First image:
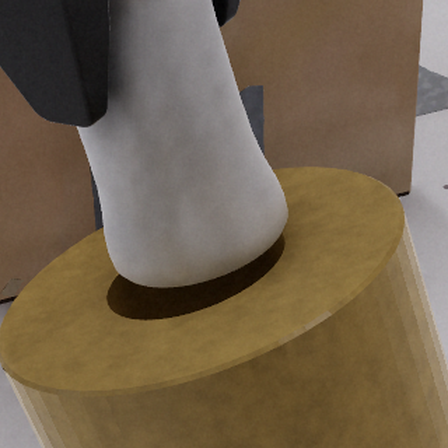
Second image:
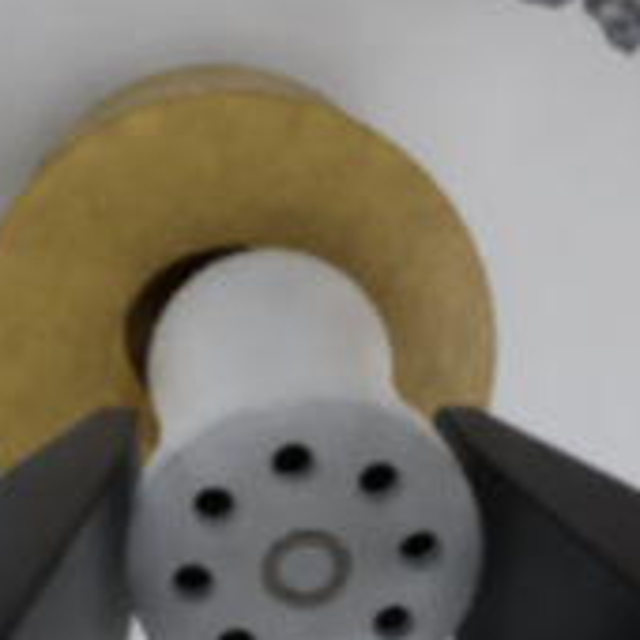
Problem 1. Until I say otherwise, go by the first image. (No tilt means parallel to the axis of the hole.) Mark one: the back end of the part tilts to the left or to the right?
right

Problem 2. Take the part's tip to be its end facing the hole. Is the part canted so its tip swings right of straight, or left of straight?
Left

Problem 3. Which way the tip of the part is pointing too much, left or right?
It points too much to the left.

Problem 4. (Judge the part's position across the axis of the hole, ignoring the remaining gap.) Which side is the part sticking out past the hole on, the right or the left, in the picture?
right

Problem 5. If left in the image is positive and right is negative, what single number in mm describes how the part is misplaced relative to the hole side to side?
-2.7 mm

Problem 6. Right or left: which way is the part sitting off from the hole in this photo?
right

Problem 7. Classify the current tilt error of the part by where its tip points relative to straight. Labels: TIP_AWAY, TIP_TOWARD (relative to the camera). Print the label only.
TIP_AWAY

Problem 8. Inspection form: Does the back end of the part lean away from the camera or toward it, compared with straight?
The back end leans 3.0° toward the camera.

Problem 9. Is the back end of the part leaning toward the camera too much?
Yes

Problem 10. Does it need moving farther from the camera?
No.
